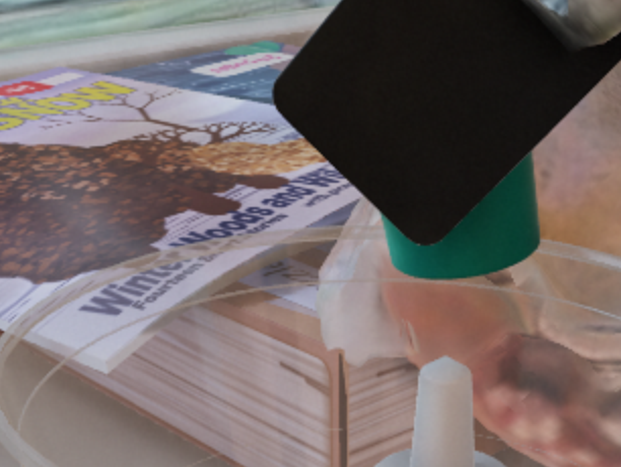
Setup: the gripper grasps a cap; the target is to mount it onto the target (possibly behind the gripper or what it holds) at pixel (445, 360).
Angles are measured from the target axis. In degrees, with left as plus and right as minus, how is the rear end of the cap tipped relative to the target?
+11.1°

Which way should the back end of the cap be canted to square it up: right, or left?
It should be canted right.

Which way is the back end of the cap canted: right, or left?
It's canted left.

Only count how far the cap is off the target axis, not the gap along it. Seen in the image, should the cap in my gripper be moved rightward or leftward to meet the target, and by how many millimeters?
Leftward, 2 mm
